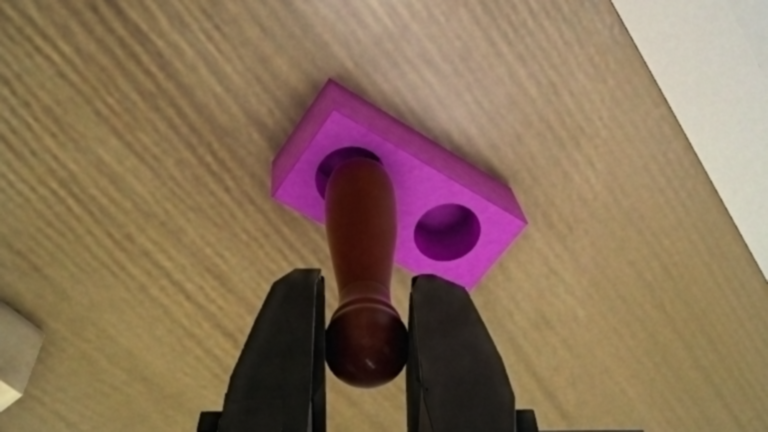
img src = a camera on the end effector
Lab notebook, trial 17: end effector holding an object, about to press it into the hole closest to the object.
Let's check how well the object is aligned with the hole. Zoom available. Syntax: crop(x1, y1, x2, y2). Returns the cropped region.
crop(210, 60, 510, 360)
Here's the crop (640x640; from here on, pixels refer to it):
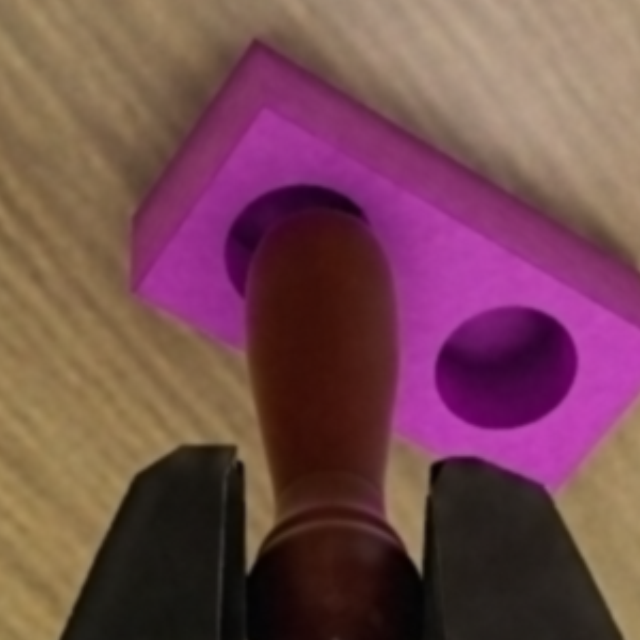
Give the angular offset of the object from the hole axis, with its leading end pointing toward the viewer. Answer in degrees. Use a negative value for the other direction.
4
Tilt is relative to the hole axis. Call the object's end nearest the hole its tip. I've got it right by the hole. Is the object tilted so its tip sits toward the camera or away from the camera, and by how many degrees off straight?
Tip toward the camera, 4°
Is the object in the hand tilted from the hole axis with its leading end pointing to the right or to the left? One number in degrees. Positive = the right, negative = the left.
4
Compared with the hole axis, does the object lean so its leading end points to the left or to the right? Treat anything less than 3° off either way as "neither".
Right
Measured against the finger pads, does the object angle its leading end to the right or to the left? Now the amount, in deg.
Left, 1°
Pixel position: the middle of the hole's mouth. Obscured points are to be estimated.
(300, 253)
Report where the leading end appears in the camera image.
(319, 260)
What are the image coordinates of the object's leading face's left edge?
(254, 268)
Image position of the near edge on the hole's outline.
(289, 185)
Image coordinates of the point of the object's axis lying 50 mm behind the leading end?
(330, 520)
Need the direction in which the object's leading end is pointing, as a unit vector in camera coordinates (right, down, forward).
[-0.05, -0.57, 0.82]
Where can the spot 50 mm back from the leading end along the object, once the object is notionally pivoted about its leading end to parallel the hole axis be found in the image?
(358, 487)
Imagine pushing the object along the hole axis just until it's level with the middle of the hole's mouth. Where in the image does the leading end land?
(318, 253)
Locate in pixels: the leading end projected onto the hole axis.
(301, 261)
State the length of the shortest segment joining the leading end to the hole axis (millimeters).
2 mm
